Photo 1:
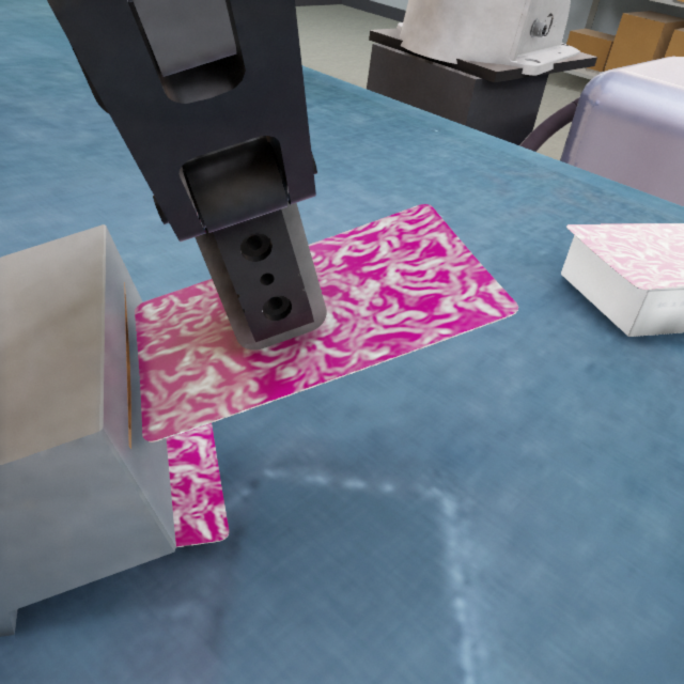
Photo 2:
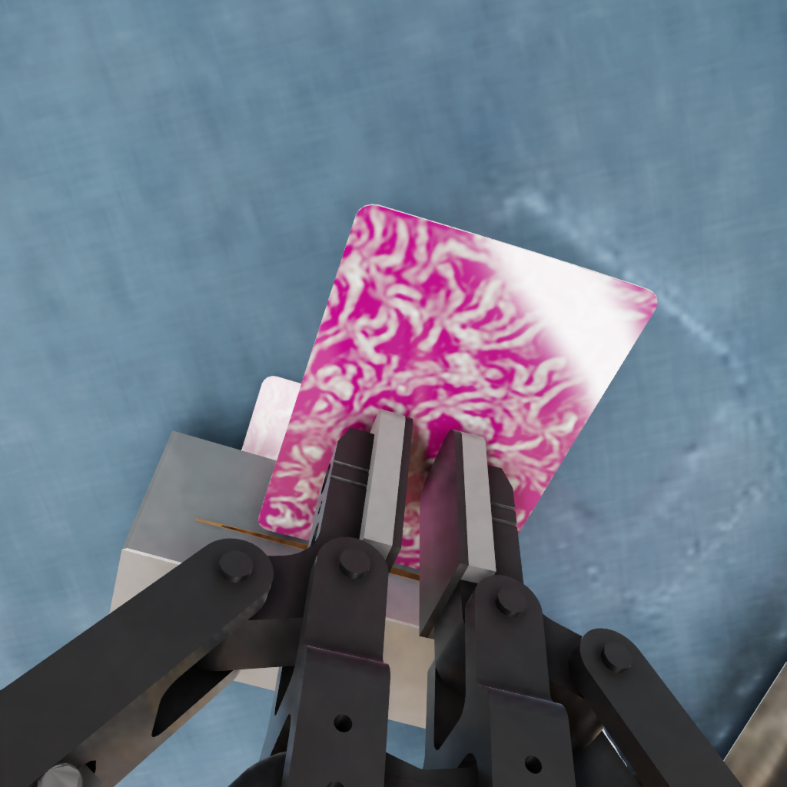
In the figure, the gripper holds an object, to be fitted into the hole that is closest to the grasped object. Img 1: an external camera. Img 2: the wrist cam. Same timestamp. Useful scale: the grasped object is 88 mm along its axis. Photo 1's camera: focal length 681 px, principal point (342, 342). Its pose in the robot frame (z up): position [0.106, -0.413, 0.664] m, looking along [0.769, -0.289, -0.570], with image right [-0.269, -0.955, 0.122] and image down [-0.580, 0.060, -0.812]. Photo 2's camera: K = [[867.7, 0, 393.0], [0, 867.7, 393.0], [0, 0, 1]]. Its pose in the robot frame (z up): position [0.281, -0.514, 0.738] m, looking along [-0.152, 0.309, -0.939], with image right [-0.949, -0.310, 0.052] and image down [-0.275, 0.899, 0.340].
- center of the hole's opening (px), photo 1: (128, 353)
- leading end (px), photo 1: (138, 367)
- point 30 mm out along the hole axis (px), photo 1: (241, 315)
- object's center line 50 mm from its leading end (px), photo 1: (330, 299)
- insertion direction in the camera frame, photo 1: [-0.94, 0.32, -0.09]
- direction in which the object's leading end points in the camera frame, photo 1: [-0.94, 0.34, -0.08]
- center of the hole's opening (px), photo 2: (340, 556)
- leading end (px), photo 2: (372, 557)
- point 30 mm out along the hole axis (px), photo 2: (378, 469)
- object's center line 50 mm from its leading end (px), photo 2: (443, 404)
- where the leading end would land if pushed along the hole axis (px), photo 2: (369, 563)
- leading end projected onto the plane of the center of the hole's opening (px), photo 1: (128, 370)
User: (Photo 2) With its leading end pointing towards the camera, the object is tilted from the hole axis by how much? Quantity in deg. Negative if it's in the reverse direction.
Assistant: -1
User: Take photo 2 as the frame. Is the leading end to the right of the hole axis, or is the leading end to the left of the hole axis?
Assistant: right
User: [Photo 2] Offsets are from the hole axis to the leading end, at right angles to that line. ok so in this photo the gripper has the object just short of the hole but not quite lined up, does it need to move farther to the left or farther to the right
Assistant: farther to the left
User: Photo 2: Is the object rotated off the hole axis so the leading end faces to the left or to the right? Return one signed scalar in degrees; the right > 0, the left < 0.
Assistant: 0
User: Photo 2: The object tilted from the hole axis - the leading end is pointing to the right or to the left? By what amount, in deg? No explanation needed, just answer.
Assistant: 0 deg
